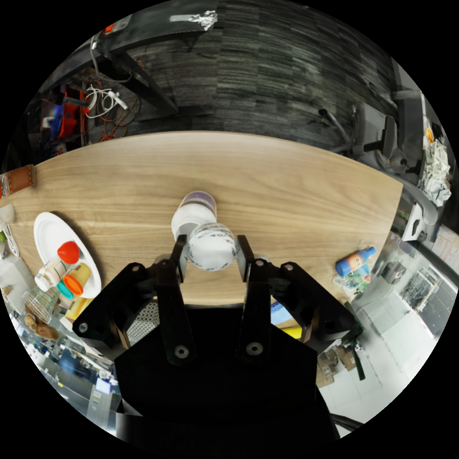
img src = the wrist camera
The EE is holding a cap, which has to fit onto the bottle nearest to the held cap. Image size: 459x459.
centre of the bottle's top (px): (191, 237)
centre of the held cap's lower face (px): (211, 241)
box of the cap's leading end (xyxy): [189, 221, 233, 259]
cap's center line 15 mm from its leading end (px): (211, 251)
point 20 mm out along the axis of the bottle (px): (188, 250)
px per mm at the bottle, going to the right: 1.1
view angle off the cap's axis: 31 degrees
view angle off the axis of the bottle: 30 degrees
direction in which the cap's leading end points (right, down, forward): [-0.10, -0.45, 0.89]
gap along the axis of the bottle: 3 mm
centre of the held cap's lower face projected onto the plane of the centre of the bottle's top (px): (211, 240)
